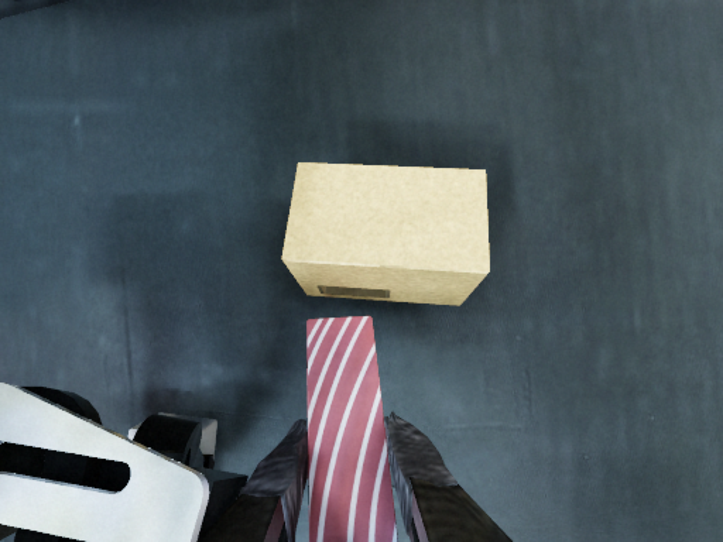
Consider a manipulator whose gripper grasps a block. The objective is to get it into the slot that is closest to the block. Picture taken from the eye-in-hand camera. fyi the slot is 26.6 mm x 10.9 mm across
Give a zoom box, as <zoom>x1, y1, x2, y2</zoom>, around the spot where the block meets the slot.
<zoom>200, 162, 580, 542</zoom>
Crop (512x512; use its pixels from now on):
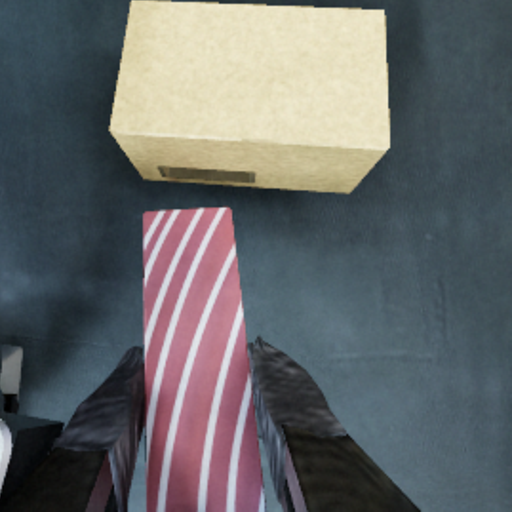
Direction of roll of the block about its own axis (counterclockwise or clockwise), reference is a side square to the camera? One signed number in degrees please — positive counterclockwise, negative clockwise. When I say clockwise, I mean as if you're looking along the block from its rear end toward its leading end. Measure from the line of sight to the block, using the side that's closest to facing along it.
0
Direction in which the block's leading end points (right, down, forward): [-0.09, -0.81, 0.57]
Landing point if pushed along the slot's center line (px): (191, 172)
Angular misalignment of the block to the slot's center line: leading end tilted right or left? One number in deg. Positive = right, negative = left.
-9
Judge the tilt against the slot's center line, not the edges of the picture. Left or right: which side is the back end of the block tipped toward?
Right
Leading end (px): (187, 215)
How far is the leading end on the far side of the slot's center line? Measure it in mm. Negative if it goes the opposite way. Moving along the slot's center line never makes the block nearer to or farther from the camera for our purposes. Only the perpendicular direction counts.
-1.1
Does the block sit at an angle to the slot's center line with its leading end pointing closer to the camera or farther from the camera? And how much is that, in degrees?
Farther, 16°
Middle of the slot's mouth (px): (207, 174)
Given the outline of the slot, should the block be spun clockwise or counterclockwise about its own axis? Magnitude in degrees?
Counterclockwise, 4°
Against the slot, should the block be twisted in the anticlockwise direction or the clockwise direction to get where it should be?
anticlockwise
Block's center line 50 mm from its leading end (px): (199, 407)
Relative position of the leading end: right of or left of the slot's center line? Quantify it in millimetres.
Left, 4.7 mm
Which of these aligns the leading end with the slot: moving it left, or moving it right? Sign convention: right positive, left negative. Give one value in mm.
+4.7
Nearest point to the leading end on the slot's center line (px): (203, 217)
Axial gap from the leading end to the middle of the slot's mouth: 13.2 mm
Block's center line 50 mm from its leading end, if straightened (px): (167, 405)
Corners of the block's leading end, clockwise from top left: (142, 210), (230, 204), (229, 219), (146, 225)
